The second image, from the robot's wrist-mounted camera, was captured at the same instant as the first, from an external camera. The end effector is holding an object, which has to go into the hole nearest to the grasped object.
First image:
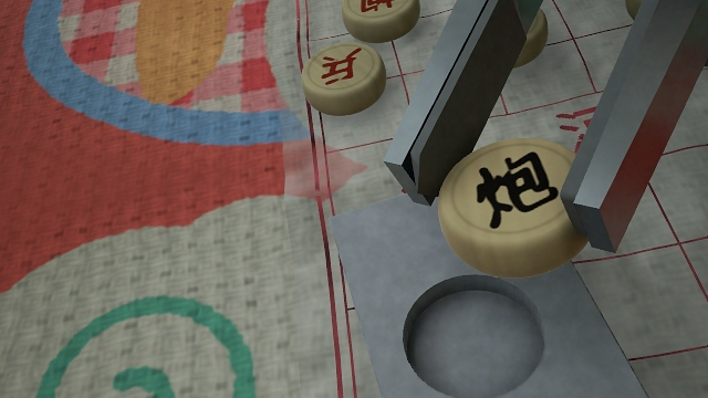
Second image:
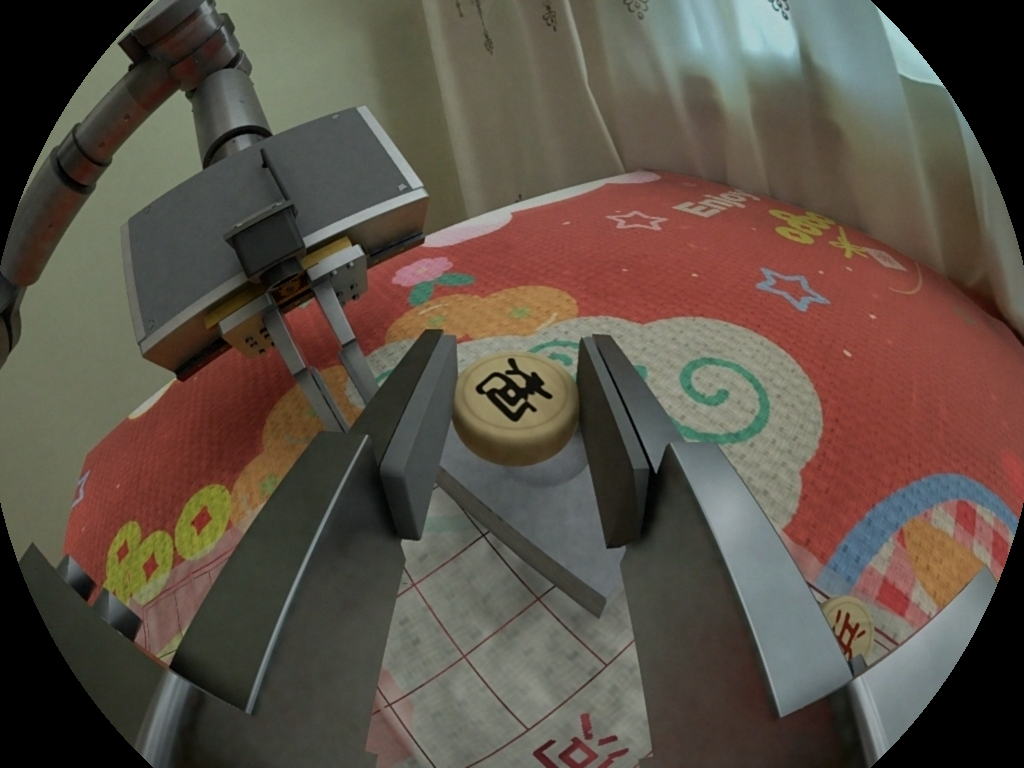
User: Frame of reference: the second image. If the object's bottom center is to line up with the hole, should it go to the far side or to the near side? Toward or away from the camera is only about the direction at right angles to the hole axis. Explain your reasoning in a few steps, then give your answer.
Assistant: The second image: bottom at [515, 421], hole at [544, 445]
The first image: bottom at [520, 226], hole at [472, 333]
Let g be the gap along the axis, d the offset away from the second image's camera, and s the offset to the right in the second image
s ≈ -6.8 mm
In the second image it looks 6.2 mm out along the axis: 0.61 g + 0.79 d + 0.04 s = 6.2
In the first image it looks 19.1 mm out along the axis: 0.49 g - 0.78 d + 0.39 s = 19.1
Solving: g = 25.8 mm, d = -11.7 mm
=> far side

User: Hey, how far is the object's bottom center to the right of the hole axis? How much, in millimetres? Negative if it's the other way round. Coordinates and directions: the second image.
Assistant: -6.8

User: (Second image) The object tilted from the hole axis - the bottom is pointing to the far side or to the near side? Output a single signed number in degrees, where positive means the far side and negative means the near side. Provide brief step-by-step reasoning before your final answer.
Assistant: Bottom at [515, 421]
10 mm back along its center line: [515, 391]
If it were straight, that would be at [508, 391]
The difference has a component of 0.9 px to the near side
At about 3.22 px/mm, that's 0.9 / 3.22 = 0.3 mm
Its rear end leans asin(0.3 / 10) = 2° that way, so its bottom points to the far side
=> 2

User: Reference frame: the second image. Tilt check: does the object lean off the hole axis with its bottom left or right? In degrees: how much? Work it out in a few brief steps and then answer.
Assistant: Bottom at [515, 421]
10 mm back along its center line: [515, 391]
If it were straight, that would be at [508, 391]
The difference has a component of 6.7 px right
At about 4.68 px/mm, that's 6.7 / 4.68 = 1.4 mm
Its rear end leans asin(1.4 / 10) = 8° that way, so its bottom points left
=> 8 degrees left
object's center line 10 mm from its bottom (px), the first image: [513, 189]
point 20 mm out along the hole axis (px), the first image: [466, 281]
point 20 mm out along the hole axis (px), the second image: [539, 399]
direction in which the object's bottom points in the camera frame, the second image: [-0.01, 0.72, 0.69]
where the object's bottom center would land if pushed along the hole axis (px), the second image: [527, 480]
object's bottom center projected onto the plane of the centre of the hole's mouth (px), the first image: [522, 298]
